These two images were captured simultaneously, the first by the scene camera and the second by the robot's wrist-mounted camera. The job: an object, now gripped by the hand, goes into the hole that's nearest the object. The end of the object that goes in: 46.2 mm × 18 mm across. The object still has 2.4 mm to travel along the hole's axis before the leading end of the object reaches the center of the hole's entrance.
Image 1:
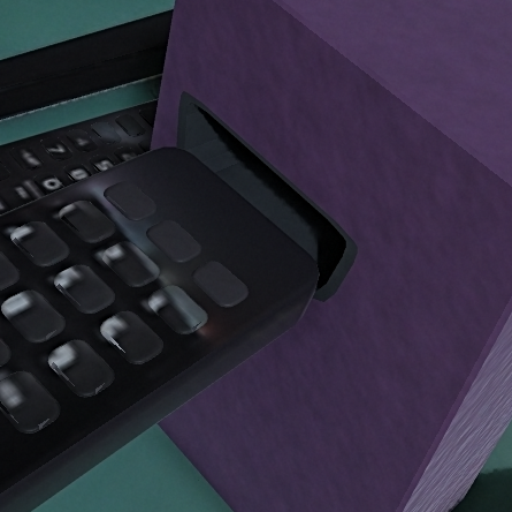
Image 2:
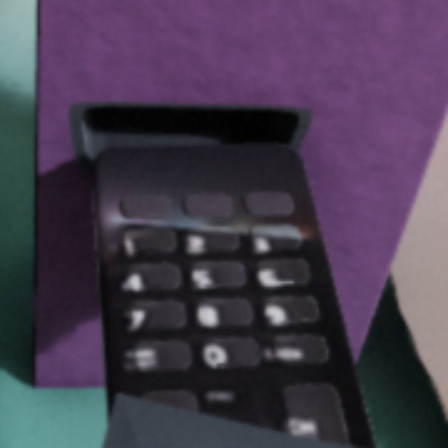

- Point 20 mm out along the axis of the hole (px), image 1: (173, 237)
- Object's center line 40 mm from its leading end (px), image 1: (64, 330)

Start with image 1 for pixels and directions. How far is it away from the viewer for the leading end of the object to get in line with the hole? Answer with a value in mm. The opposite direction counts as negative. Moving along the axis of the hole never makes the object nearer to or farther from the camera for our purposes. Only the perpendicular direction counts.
-3.9

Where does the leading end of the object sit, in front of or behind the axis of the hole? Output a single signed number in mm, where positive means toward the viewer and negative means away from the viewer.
-3.9

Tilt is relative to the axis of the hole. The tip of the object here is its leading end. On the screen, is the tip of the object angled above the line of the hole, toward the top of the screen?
Yes
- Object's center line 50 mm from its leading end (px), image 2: (223, 357)

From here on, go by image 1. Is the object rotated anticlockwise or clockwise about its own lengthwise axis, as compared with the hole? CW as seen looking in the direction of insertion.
Anticlockwise

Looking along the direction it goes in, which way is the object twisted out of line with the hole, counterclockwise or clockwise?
It's twisted 2° counterclockwise out of line.
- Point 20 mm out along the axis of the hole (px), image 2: (197, 205)
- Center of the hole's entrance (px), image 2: (188, 140)
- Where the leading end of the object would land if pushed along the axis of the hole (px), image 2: (192, 160)
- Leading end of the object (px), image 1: (246, 228)
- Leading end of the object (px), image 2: (193, 167)

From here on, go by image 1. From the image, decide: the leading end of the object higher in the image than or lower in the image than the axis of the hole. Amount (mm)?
Lower, 4.5 mm
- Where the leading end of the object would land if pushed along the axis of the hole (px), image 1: (255, 224)

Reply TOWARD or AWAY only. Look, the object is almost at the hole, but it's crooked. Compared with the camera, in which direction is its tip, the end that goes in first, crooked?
TOWARD

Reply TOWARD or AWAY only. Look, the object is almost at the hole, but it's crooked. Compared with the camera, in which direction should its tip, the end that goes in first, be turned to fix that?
AWAY
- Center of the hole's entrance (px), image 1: (255, 199)
